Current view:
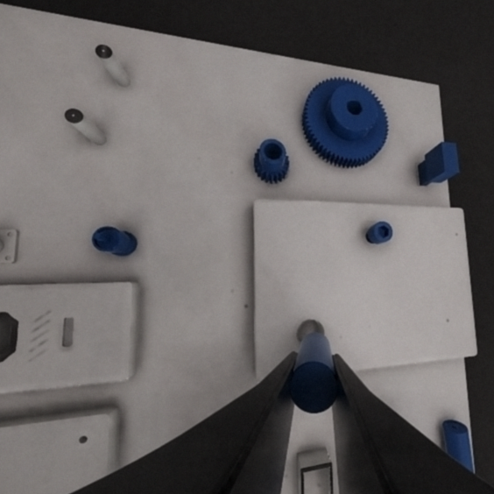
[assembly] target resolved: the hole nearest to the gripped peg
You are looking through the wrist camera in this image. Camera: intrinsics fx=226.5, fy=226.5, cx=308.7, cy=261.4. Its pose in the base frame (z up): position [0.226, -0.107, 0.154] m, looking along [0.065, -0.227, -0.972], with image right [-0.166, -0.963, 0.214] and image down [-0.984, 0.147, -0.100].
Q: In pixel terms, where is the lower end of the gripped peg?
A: (315, 347)

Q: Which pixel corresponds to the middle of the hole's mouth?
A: (310, 333)

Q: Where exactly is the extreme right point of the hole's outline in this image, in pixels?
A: (324, 333)

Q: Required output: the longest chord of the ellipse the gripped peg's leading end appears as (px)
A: 31

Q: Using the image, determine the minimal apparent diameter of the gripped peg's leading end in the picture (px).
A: 29

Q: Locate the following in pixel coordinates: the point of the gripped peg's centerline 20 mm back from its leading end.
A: (314, 358)

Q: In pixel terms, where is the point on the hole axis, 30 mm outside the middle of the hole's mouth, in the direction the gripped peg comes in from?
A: (324, 347)

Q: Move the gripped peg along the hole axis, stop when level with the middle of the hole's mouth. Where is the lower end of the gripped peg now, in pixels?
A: (310, 341)

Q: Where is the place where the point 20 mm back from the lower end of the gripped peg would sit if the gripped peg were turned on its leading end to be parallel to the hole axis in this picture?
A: (325, 358)

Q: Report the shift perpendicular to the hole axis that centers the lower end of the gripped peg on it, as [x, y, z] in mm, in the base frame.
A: [4.4, -0.9, 0.0]

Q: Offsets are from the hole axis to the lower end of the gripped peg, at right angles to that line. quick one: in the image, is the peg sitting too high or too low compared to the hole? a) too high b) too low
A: b

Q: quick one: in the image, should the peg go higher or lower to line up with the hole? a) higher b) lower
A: a

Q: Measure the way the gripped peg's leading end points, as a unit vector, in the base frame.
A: [-0.05, -0.25, -0.97]

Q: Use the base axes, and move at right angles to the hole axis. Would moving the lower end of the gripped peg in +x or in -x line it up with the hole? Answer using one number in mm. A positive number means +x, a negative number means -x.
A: 4

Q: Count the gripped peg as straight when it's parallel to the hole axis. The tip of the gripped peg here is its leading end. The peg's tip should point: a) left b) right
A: a

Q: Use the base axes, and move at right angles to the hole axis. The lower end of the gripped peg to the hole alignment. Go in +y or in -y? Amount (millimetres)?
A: 1 mm -y

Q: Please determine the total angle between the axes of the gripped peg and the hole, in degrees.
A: 14.6
